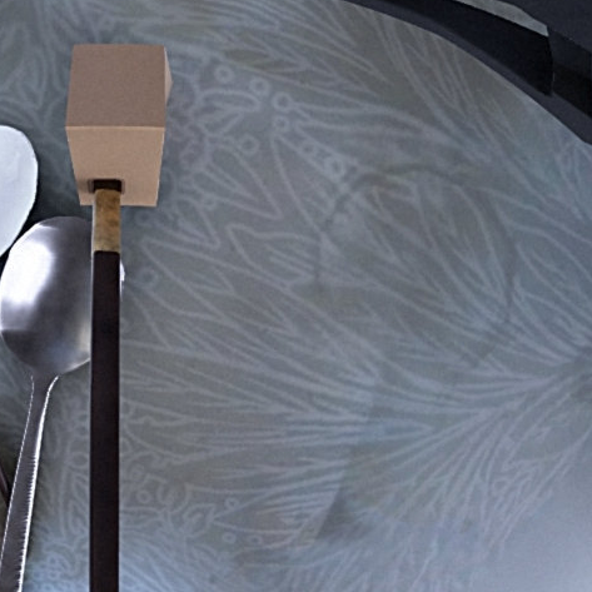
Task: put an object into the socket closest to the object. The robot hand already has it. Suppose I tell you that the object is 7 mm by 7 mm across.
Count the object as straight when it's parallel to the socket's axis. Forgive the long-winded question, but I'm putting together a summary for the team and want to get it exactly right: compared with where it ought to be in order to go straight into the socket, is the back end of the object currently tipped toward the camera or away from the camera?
Toward
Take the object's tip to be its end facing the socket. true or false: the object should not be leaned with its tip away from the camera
true
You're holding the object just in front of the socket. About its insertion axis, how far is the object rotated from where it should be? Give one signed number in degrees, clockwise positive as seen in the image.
+9.7°
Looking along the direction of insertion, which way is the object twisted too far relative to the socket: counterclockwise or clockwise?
clockwise
